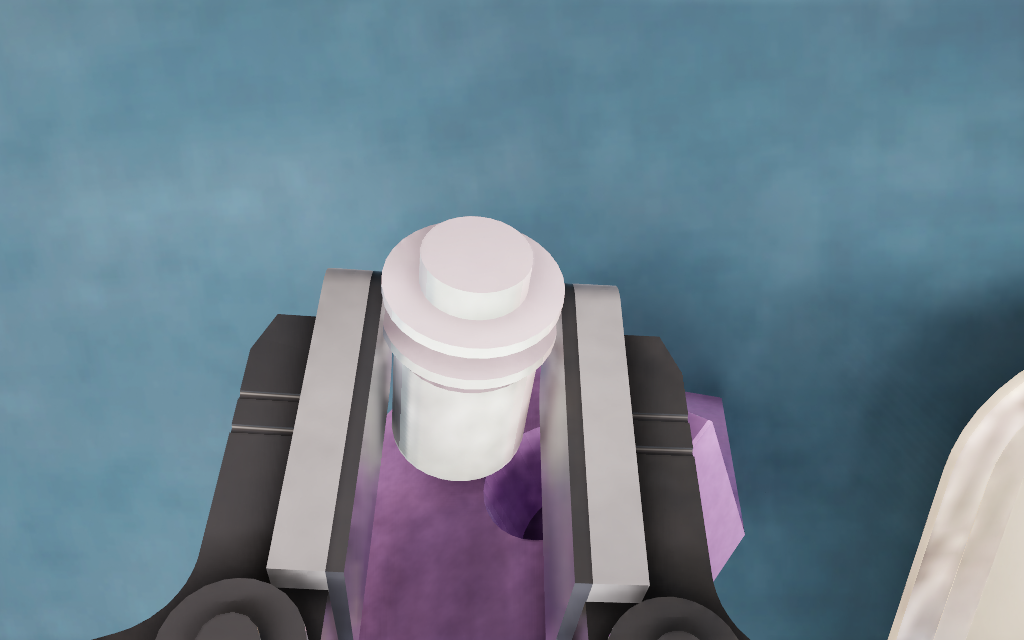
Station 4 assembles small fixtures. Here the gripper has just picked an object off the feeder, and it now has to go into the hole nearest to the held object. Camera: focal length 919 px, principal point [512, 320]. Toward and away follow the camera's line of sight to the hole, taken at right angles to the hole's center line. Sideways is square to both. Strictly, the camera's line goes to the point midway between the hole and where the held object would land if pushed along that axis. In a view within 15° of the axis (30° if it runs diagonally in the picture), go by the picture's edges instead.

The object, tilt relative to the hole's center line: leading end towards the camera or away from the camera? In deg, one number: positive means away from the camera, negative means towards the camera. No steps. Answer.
13

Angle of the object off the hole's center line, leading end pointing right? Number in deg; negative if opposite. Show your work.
Leading end at [457, 432]
30 mm back along its center line: [476, 263]
If it were straight, that would be at [358, 266]
The difference has a component of 103.9 px right
At about 9.29 px/mm, that's 103.9 / 9.29 = 11.2 mm
Its rear end leans asin(11.2 / 30) = 22° that way, so its leading end points left
=> -22

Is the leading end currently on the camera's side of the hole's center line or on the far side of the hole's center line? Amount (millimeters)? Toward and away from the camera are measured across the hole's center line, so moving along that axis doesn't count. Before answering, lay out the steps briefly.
Leading end at [457, 432], hole at [548, 478]
Gap along the axis ≈ 10.0 mm
Pushed straight in, it lands at [483, 475]
Its miss has a component of 35.2 px away from the camera
Scale that way ≈ 5.72 px/mm
Offset = 35.2 / 5.72 = 6.2 mm
=> 6.2 mm to the far side

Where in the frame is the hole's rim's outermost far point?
[522, 434]

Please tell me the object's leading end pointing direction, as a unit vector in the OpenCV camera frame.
[-0.11, 0.69, 0.72]

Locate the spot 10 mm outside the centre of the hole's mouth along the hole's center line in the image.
[525, 433]

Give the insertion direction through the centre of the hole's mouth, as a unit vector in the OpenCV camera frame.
[0.32, 0.68, 0.66]
